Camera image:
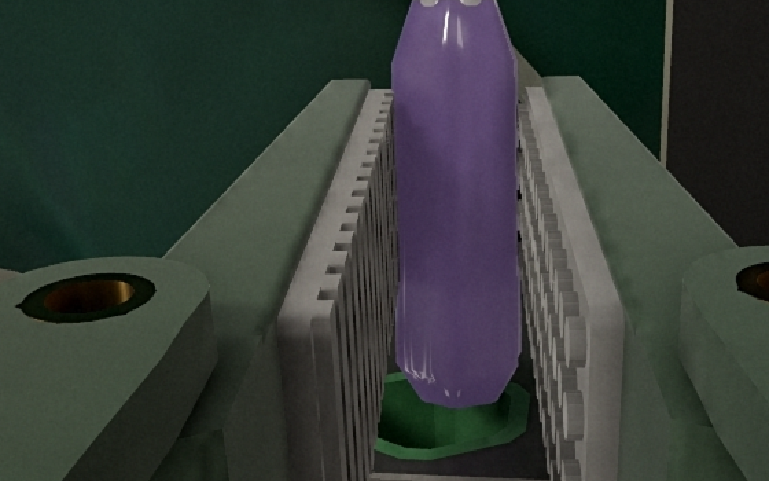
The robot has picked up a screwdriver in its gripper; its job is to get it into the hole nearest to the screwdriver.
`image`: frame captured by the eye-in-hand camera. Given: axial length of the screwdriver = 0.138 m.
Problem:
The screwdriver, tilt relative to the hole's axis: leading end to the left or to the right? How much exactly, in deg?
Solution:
0.5° left
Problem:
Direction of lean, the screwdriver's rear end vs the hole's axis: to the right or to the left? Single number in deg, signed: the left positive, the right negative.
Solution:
-0.5
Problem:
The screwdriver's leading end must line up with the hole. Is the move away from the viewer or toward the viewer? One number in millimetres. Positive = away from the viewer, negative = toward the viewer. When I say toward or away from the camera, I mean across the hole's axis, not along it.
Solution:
1
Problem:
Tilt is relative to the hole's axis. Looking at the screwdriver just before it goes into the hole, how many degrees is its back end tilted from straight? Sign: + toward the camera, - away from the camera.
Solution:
-6.8°
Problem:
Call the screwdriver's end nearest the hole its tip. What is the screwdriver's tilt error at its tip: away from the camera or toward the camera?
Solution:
The tip is off by 6.8° toward the camera.
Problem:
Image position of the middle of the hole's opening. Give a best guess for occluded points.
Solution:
[431, 408]
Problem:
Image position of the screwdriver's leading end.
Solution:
[460, 394]
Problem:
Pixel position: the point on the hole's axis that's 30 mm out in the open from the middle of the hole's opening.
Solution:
[424, 181]
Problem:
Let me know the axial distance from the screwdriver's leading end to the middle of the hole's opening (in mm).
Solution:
2
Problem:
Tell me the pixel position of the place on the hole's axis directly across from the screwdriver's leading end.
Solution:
[431, 391]
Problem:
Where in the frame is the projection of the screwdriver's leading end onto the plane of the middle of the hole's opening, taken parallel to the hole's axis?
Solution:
[461, 410]
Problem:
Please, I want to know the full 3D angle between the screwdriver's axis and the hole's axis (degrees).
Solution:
6.8
